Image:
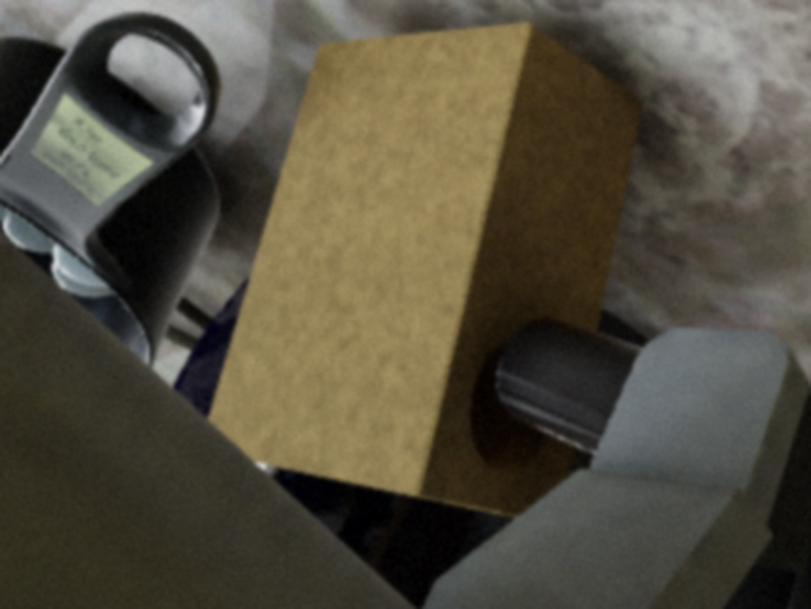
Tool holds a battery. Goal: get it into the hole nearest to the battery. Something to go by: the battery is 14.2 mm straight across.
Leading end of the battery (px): [534, 367]
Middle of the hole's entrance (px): [515, 405]
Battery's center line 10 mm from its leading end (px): [585, 387]
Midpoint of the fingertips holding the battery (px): [801, 434]
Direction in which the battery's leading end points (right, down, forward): [-0.69, -0.10, 0.72]
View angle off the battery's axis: 44 degrees
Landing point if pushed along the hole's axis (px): [522, 365]
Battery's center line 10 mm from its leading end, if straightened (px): [593, 373]

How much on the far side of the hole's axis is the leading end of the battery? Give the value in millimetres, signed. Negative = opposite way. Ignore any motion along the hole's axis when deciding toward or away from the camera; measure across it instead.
0.5

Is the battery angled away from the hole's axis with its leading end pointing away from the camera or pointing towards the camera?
Away

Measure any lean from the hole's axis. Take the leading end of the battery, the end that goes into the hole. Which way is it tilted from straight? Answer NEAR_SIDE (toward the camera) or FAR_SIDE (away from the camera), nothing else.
FAR_SIDE

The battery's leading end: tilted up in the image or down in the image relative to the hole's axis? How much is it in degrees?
10 degrees up

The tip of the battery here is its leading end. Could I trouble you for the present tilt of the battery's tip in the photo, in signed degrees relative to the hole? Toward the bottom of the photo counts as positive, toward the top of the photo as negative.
-10°
